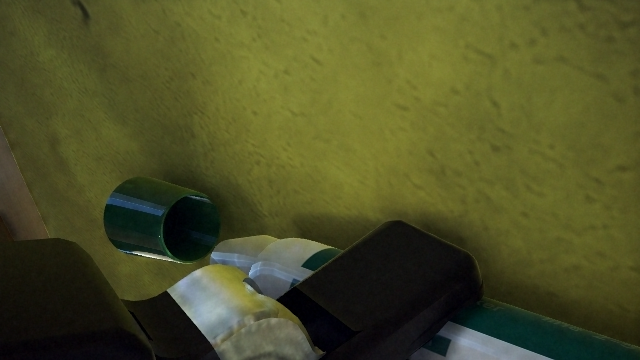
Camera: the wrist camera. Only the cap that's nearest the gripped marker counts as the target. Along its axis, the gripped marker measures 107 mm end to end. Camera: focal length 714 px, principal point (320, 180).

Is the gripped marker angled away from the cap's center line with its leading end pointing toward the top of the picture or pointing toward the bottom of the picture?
up
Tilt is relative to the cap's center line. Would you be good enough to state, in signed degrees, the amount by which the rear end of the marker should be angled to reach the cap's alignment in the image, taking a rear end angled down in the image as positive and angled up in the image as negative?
-4.1°
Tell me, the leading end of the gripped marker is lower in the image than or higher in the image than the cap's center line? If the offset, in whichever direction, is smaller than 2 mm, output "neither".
lower
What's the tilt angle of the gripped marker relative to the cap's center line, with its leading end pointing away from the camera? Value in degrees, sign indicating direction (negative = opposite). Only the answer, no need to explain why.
-3.3
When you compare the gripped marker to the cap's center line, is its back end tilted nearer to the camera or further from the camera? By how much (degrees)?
further, 3.3°
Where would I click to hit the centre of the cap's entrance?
(192, 228)
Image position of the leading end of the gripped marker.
(225, 259)
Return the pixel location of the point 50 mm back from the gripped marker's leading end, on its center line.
(425, 338)
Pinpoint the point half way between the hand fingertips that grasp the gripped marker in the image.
(448, 301)
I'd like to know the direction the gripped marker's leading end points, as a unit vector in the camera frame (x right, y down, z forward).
[-0.70, -0.17, 0.69]
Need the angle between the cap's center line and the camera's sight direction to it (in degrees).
34.2°
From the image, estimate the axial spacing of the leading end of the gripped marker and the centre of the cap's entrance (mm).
15.1 mm
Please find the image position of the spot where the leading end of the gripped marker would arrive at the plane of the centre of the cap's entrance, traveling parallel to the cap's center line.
(184, 247)
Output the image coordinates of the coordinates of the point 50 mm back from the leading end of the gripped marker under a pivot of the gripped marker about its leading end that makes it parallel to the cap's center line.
(420, 313)
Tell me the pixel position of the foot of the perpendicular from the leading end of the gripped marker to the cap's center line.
(233, 237)
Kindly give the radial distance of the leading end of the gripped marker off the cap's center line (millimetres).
4.5 mm
